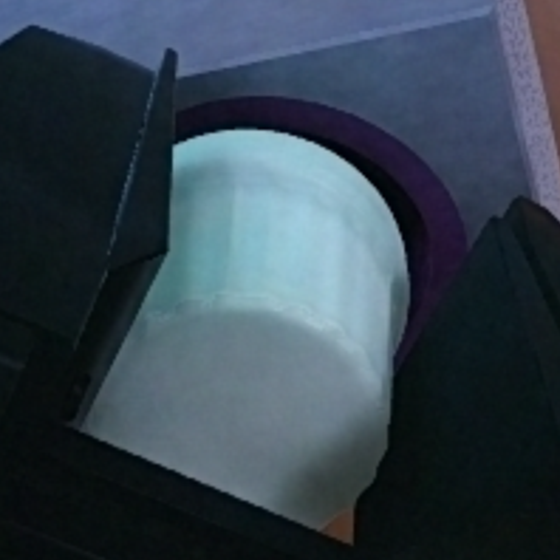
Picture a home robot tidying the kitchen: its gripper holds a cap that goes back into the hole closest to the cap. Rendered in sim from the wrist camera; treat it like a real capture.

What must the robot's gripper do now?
Tilt the cap's rear end 4 deg left and 14 deg away from the camera, pivoting on its leading end. Move the cap 2.0 mm right and 2.6 mm away from the camera. Then push it straight in.

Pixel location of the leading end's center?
(250, 268)

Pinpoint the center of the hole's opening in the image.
(276, 256)

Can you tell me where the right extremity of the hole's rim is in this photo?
(428, 289)

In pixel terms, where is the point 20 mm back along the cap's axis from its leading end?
(240, 400)

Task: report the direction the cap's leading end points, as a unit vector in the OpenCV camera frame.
[0.06, -0.40, 0.92]

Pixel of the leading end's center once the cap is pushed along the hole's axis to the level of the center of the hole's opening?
(258, 229)

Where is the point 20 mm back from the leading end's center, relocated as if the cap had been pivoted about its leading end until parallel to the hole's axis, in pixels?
(210, 447)
